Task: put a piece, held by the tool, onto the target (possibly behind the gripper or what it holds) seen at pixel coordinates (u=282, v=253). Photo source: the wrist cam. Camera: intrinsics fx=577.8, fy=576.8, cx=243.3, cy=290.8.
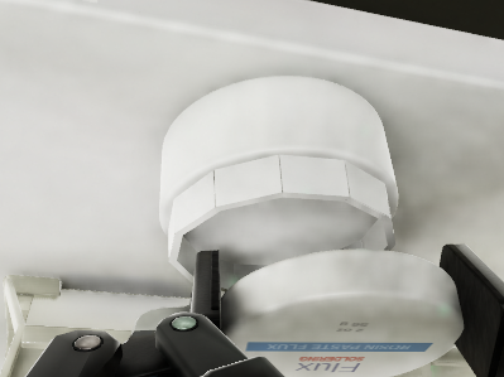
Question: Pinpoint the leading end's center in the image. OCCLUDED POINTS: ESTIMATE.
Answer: (332, 307)

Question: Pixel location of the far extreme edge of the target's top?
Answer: (290, 294)

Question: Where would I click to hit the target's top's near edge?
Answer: (270, 194)

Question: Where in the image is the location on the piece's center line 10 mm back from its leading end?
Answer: (337, 341)

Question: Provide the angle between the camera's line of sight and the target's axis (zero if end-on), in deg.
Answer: 64.1°

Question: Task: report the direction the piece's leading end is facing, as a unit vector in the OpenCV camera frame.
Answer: [-0.04, -0.89, 0.46]

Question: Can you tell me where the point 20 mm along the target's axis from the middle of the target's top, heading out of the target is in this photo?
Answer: (288, 327)

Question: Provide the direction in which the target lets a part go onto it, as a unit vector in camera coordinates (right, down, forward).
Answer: [-0.06, -0.92, 0.38]

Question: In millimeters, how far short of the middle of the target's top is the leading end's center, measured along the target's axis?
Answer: 9.6 mm

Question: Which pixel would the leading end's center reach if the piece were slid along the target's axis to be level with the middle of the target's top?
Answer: (328, 275)

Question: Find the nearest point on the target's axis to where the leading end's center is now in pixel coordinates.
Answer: (285, 288)

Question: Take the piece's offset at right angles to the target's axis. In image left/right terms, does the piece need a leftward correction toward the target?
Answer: Yes

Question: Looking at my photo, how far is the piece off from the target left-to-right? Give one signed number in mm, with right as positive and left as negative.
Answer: +11.7 mm

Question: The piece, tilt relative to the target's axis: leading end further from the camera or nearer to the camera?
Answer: Further

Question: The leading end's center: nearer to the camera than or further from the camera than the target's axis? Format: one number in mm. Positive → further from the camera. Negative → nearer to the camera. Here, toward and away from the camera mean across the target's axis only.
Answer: 17.3

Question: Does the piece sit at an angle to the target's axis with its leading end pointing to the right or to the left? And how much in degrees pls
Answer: Right, 0.3°

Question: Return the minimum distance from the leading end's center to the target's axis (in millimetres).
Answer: 20.9 mm
